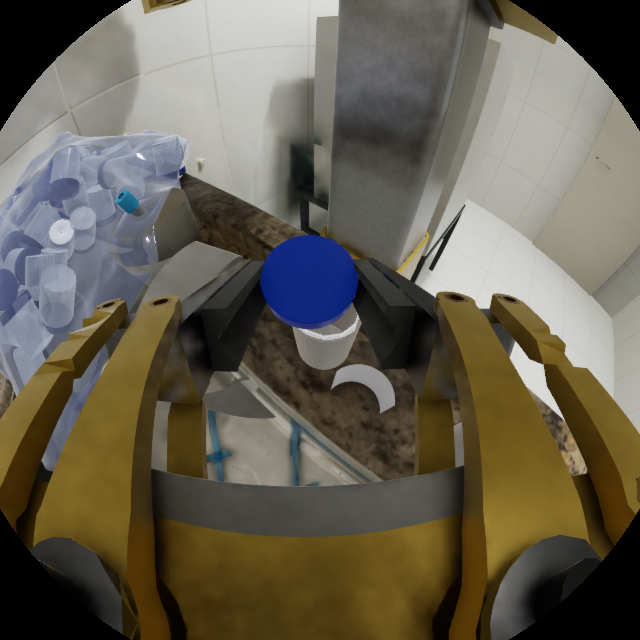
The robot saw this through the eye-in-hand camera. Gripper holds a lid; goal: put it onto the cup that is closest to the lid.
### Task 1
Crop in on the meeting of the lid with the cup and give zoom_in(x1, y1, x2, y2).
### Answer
zoom_in(230, 230, 390, 390)
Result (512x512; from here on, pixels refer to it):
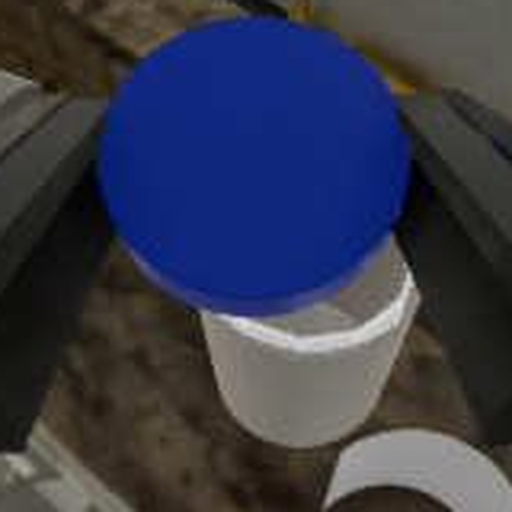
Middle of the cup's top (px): (310, 245)
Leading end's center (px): (254, 173)
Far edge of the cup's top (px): (311, 158)
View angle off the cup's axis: 33°
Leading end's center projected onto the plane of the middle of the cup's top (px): (255, 250)
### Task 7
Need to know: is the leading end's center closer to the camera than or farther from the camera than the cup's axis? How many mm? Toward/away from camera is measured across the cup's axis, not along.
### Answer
1.4 mm closer
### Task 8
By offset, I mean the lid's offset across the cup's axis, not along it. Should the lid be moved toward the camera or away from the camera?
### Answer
away from the camera
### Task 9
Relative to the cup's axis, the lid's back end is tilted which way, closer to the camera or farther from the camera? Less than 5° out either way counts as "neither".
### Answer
Closer
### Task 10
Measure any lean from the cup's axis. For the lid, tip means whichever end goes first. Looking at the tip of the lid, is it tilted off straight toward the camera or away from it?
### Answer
Away
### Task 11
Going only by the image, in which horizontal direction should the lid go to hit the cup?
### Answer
Rightward
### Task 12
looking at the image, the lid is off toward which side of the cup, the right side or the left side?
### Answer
the left side
